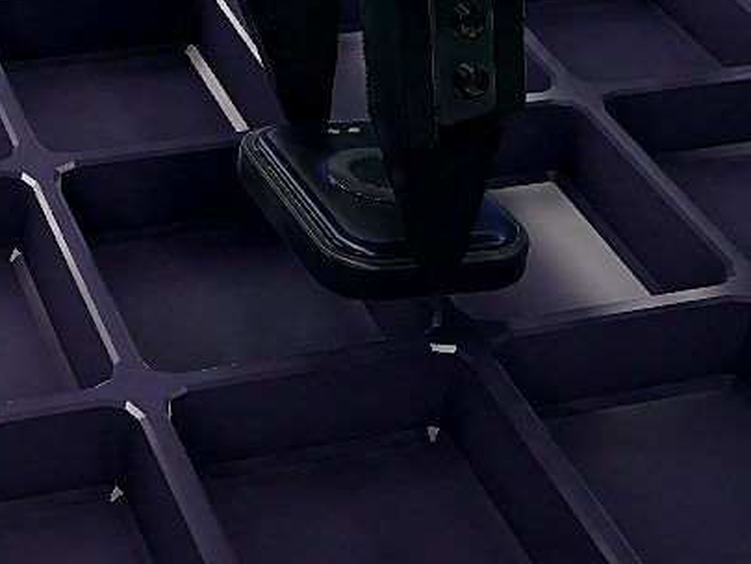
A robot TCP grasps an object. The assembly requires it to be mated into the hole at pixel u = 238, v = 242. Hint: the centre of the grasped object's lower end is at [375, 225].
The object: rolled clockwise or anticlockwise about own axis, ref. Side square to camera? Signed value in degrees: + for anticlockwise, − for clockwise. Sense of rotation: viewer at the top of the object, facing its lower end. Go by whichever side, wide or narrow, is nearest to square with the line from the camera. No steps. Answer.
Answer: 29
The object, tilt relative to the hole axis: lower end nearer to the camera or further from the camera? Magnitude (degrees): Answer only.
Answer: Nearer, 6°
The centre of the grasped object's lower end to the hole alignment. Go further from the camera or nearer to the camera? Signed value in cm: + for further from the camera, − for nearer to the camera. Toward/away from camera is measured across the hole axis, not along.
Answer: 1.48
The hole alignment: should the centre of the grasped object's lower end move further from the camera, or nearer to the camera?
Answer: Further
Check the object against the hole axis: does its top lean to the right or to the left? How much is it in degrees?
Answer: Right, 2°
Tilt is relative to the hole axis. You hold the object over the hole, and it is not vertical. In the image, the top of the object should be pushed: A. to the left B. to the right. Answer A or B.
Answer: A
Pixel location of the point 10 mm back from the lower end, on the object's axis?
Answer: [383, 175]
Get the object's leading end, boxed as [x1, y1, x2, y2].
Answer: [240, 155, 520, 306]
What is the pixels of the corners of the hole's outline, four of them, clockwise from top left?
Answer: [47, 165], [313, 131], [451, 327], [148, 376]
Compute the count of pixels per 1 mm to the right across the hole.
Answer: 5.3
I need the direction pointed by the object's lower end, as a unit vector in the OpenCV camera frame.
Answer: [-0.10, 0.89, 0.44]
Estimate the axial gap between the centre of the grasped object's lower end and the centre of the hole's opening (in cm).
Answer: 1.70 cm
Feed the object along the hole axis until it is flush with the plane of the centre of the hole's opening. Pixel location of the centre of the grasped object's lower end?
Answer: [365, 302]
